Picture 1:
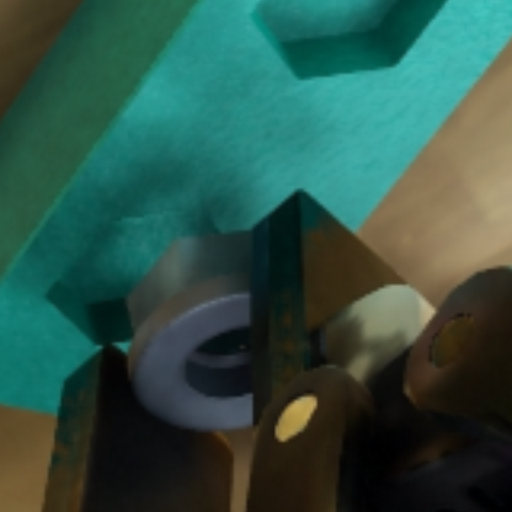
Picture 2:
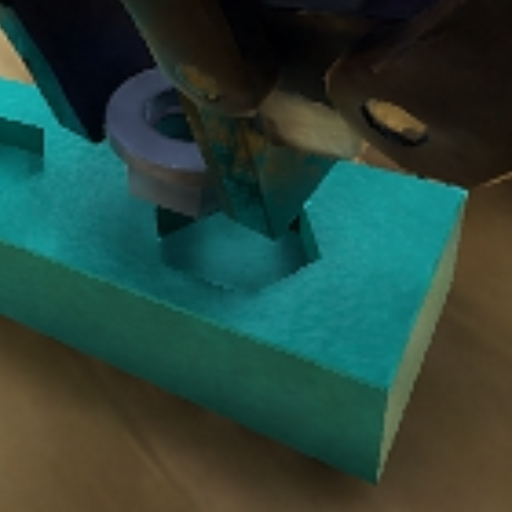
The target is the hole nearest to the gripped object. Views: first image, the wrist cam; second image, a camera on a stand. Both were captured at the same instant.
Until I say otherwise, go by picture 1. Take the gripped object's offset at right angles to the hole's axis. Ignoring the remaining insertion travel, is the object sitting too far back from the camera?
No.
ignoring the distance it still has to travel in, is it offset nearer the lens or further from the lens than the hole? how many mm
nearer the lens, 3.4 mm
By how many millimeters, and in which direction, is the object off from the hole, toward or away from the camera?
3.4 mm toward the camera
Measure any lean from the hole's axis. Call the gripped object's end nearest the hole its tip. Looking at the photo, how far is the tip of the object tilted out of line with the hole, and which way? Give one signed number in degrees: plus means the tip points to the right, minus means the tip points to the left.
4°
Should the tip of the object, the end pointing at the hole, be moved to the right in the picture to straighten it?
No
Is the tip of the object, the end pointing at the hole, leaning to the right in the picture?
Yes
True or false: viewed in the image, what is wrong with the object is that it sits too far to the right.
True
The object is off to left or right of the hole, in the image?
Right
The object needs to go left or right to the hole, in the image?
Left
